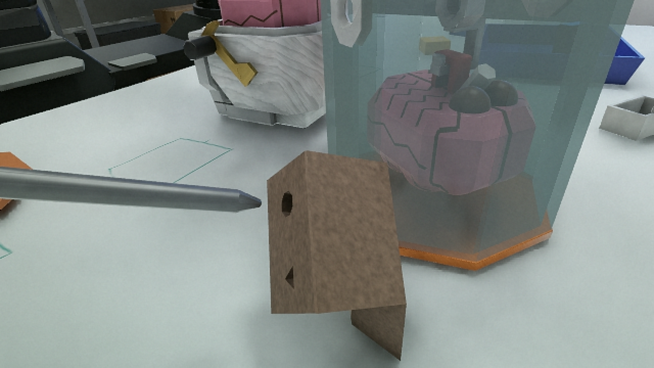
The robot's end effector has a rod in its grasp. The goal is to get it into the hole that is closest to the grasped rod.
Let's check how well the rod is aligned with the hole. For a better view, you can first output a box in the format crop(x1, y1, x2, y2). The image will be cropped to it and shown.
crop(70, 80, 300, 310)
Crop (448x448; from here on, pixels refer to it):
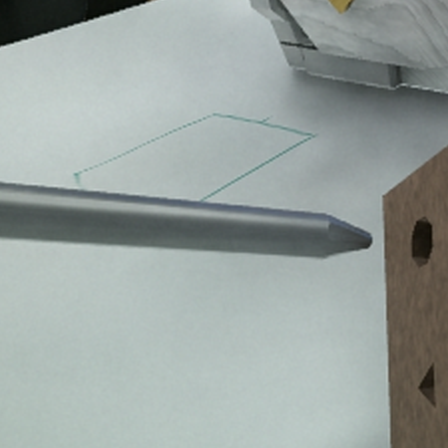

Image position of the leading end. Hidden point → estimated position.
[370, 240]

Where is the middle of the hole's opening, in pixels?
[421, 241]

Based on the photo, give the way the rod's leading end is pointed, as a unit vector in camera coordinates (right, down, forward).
[0.86, 0.10, 0.50]

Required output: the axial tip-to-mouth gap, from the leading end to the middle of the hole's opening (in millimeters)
6.4 mm

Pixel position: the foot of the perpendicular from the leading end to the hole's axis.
[379, 239]

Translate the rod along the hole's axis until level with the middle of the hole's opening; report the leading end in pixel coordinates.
[412, 243]

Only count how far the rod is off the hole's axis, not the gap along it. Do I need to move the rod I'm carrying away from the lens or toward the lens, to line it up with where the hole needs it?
I need to move it toward the lens.

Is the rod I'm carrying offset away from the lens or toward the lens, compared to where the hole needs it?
It's offset away from the lens.

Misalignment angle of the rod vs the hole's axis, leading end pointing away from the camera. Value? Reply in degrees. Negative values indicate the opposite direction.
-1

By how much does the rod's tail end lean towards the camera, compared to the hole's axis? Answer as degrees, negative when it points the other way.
-1

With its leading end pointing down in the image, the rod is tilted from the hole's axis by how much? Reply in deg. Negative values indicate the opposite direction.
1

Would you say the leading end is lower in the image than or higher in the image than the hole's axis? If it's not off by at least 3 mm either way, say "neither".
neither
